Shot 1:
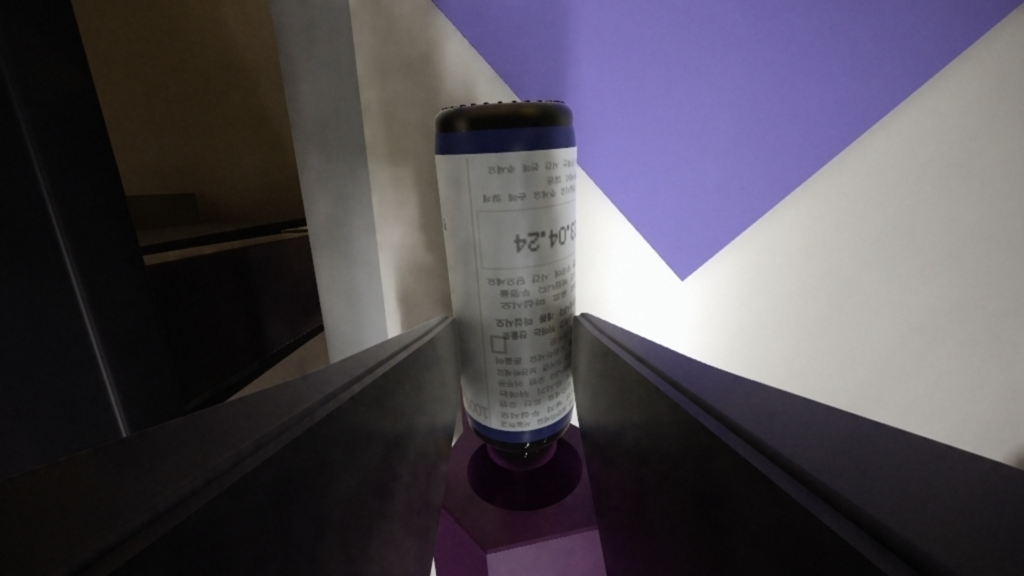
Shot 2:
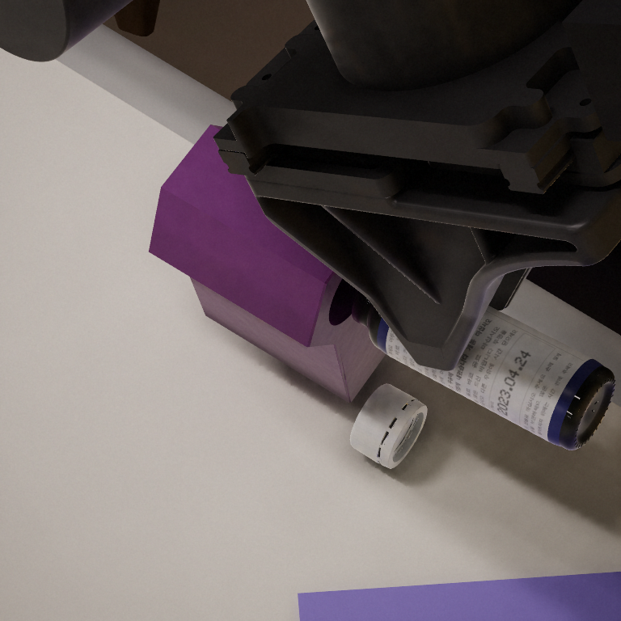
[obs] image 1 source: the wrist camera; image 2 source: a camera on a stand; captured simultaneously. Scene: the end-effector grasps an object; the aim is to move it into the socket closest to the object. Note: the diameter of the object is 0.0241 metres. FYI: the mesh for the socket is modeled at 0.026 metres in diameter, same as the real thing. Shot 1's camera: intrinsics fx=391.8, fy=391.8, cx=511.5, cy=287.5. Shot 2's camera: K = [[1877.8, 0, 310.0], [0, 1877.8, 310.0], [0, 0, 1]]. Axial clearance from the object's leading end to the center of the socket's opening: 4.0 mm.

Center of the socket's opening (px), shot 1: [524, 464]
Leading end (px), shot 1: [521, 443]
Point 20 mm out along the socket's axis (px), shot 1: [519, 385]
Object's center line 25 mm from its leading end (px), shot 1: [516, 347]
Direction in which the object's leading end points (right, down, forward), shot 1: [0.05, 0.93, 0.36]
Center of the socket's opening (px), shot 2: [356, 283]
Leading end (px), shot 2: [368, 294]
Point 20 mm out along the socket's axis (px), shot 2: [418, 319]
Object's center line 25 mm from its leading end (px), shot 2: [446, 335]
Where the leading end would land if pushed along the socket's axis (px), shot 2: [356, 287]
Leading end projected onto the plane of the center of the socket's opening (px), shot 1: [522, 457]

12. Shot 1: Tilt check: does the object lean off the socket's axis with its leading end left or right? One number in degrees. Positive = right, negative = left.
-1

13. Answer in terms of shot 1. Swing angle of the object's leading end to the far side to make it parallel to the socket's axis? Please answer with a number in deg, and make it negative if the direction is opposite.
-6

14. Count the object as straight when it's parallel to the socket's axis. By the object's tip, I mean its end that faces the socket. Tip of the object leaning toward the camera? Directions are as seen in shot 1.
No

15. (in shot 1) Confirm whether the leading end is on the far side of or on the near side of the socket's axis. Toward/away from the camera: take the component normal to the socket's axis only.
Far side

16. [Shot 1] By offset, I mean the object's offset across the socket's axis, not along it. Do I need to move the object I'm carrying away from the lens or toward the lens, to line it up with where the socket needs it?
I need to move it toward the lens.

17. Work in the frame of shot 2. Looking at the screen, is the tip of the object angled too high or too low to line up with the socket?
Too low
